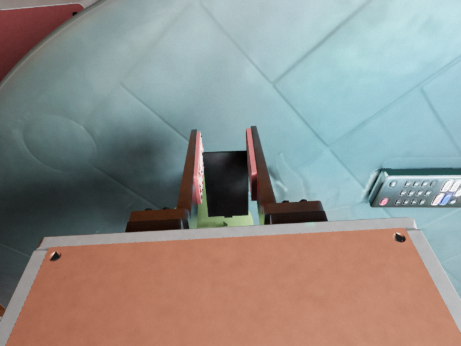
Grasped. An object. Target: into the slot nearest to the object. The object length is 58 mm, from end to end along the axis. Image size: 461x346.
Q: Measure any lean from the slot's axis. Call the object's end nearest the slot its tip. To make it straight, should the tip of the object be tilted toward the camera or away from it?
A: The tip should be tilted 3° away from the camera.
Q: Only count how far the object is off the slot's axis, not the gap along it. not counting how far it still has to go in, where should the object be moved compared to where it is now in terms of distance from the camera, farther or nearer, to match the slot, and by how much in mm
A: farther, 21 mm
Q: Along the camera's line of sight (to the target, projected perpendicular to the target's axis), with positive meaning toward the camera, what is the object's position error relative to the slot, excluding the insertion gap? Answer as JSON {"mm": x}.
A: {"mm": 21}
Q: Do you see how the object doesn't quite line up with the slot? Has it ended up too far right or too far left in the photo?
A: It's ended up too far right.
